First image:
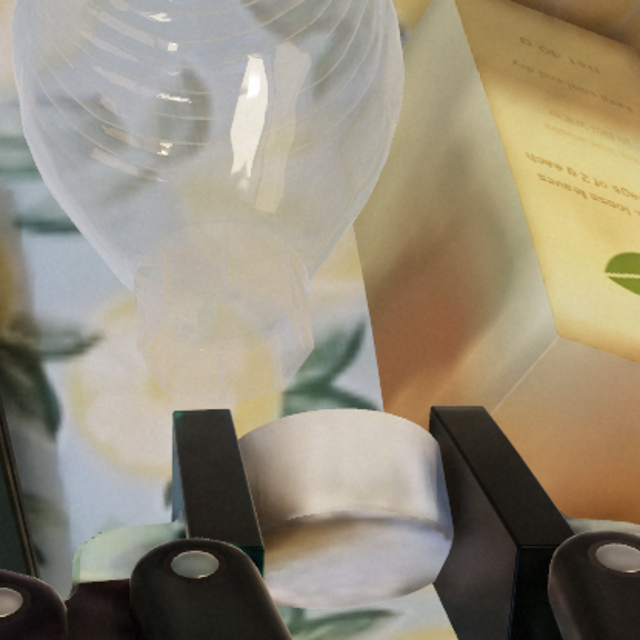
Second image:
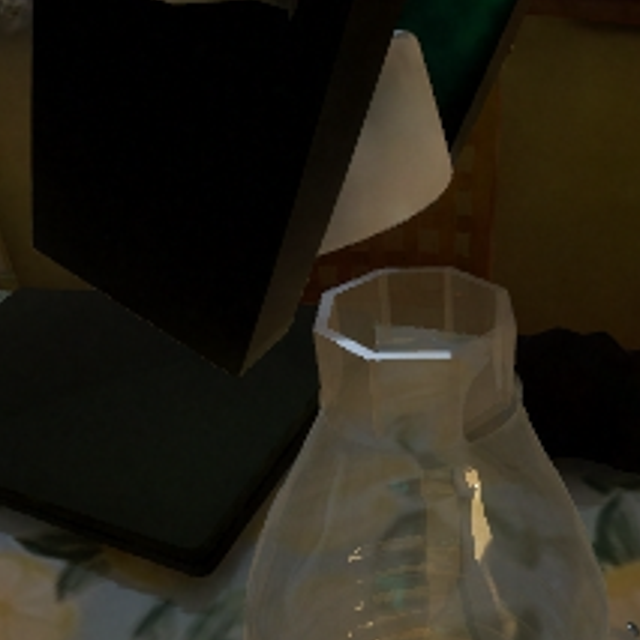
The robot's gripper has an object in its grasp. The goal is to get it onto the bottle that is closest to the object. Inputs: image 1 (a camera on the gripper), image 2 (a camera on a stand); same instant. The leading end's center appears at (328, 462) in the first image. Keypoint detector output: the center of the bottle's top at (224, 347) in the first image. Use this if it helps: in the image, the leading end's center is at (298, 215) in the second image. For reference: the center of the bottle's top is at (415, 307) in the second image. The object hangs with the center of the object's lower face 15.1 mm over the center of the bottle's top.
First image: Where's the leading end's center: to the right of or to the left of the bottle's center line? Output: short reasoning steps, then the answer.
Leading end at (328, 462), bottle at (224, 347)
Gap along the axis ≈ 15.1 mm
Pushed straight on, it lands at (317, 374)
Its miss has a component of 90.0 px to the right
Scale that way ≈ 7.61 px/mm
Offset = 90.0 / 7.61 = 11.8 mm
Answer: Right
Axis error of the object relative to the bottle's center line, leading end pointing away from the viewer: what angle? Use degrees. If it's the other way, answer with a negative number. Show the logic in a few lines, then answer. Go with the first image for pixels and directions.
Leading end at (328, 462)
10 mm back along its center line: (337, 535)
If it were straight, that would be at (336, 527)
The difference has a component of 8.8 px away from the viewer
At about 4.95 px/mm, that's 8.8 / 4.95 = 1.8 mm
Its back end leans asin(1.8 / 10) = 10° that way, so its leading end points toward the viewer
Answer: -10
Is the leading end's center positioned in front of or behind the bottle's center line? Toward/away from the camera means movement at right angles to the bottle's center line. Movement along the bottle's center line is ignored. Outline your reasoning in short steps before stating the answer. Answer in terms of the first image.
The first image: leading end at (328, 462), bottle at (224, 347)
The second image: leading end at (298, 215), bottle at (415, 307)
Let g be the gap along the axis, d the offset away from the first image's camera, and s the offset to the right in the first image
s ≈ 11.8 mm
In the first image it looks 15.1 mm out along the axis: 0.72 g + 0.69 d - 0.03 s = 15.1
In the second image it looks -9.9 mm across the axis (right is positive): -0.96 d - 0.29 s = -9.9
Solving: g = 15.0 mm, d = 6.7 mm
Answer: Behind
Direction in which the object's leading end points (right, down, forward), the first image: [-0.01, -0.81, 0.58]
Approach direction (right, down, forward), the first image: [0.02, -0.70, 0.72]
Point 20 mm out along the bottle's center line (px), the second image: (404, 131)
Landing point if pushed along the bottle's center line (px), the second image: (318, 355)
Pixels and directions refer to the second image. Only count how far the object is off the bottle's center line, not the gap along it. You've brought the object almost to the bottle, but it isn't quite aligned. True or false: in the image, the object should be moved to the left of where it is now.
False
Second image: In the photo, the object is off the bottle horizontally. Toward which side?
The left side
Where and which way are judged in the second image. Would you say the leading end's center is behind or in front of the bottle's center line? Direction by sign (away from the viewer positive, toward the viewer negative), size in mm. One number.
-8.6
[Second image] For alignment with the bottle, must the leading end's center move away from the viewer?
Yes
